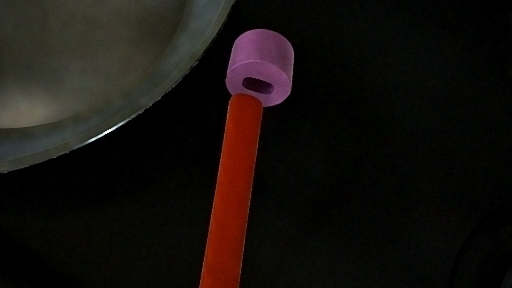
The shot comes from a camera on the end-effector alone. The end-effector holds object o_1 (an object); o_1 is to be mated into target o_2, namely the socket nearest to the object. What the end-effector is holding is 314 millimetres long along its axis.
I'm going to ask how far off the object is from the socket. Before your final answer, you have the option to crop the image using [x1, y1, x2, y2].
[180, 30, 350, 200]
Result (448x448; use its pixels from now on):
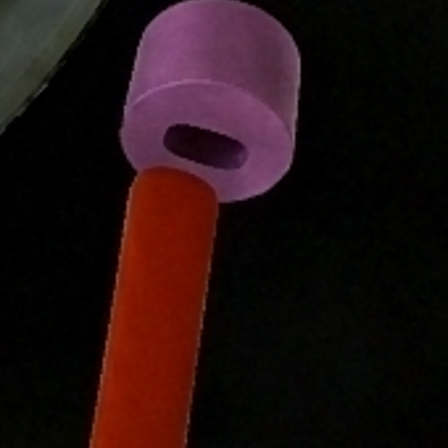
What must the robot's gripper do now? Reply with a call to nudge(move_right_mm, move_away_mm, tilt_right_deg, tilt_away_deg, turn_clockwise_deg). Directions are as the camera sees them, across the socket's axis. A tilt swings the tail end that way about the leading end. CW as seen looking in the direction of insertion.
nudge(4.5, 6.9, -1, -1, 0)
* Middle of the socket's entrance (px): (205, 147)
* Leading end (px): (177, 175)
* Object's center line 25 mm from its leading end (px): (160, 288)
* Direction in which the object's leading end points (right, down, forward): [0.10, -0.85, 0.52]
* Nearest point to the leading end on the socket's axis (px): (197, 202)
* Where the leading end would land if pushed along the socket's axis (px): (187, 120)
